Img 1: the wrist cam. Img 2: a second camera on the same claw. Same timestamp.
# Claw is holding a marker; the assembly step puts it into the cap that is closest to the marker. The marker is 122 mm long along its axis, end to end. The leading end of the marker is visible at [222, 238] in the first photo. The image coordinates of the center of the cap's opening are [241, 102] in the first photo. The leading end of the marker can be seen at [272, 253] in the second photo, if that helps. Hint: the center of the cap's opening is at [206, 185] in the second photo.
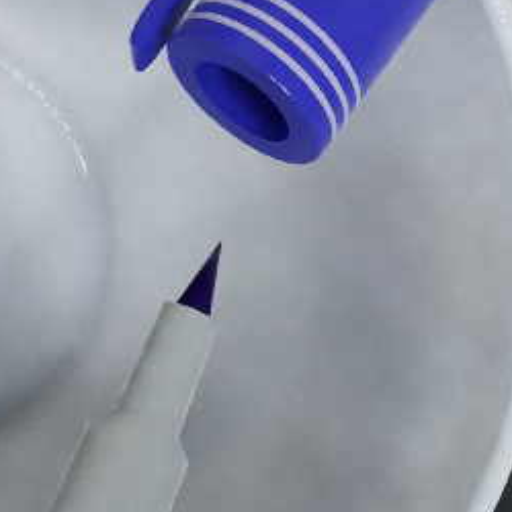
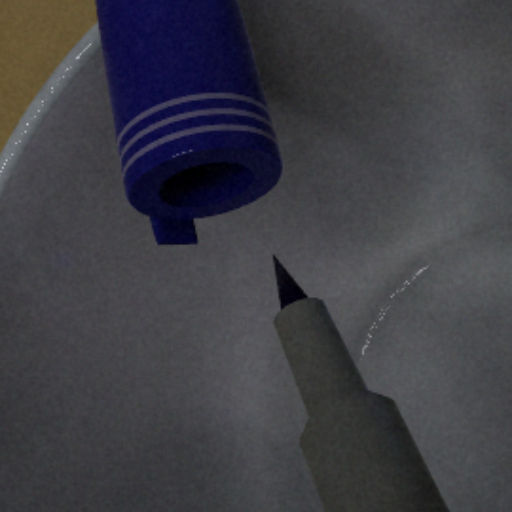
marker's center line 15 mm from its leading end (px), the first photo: [162, 383]
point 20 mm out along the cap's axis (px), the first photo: [114, 264]
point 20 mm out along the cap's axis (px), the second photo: [242, 351]
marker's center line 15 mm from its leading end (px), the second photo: [324, 371]
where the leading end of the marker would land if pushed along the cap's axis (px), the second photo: [250, 160]
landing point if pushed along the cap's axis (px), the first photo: [290, 148]
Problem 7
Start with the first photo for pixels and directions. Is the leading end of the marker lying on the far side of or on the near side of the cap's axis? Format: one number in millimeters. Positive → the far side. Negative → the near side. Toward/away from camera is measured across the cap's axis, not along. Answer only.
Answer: +1.6
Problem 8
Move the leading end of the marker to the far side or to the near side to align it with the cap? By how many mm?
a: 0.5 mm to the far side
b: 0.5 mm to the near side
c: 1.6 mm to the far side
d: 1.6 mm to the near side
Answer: d
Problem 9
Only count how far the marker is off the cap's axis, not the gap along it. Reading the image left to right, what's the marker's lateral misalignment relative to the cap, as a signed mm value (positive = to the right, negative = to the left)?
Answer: +6.4 mm
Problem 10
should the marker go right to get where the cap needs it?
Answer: no
